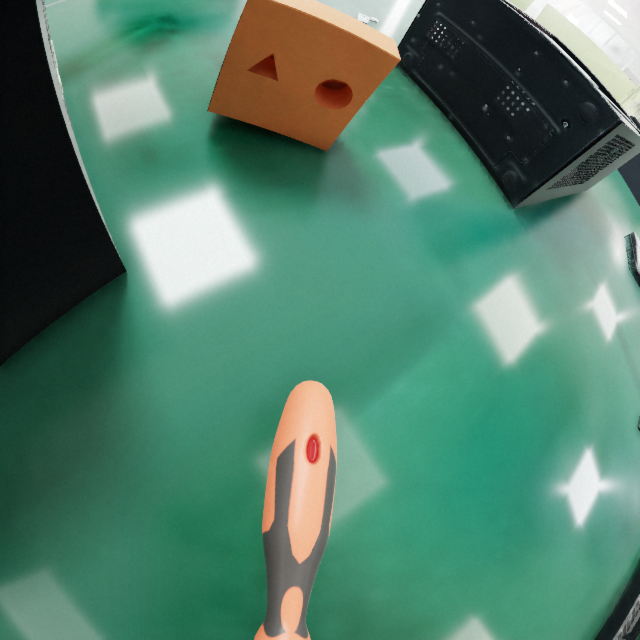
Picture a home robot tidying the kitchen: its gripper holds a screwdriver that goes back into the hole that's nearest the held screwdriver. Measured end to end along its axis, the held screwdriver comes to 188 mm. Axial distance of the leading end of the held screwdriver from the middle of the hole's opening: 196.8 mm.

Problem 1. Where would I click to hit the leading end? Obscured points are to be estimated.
(312, 382)

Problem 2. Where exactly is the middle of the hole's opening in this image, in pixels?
(333, 94)

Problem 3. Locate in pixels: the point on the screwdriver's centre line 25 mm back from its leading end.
(305, 441)

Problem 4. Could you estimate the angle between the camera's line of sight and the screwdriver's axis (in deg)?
63

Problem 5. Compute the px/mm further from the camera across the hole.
1.1

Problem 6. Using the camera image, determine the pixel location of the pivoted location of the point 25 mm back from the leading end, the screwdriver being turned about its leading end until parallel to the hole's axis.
(309, 443)

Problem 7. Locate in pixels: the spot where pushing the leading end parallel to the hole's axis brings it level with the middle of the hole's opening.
(329, 94)

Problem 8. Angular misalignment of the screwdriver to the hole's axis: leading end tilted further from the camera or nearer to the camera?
Further
